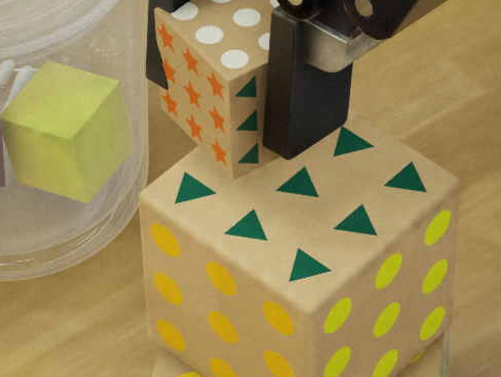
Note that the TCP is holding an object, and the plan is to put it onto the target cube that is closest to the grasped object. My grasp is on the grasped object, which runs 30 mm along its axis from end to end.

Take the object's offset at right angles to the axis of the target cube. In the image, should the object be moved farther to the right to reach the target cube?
Yes
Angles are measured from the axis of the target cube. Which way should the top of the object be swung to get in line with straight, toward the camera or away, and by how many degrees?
Toward the camera, 4°
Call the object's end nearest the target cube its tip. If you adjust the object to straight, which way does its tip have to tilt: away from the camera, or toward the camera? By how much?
Away from the camera, 4 degrees
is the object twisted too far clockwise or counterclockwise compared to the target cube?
clockwise
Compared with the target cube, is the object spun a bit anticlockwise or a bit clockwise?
clockwise
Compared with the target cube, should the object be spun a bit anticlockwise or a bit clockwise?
anticlockwise
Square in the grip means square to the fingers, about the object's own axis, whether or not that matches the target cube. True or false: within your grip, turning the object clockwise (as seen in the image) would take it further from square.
True
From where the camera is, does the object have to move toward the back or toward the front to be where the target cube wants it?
front
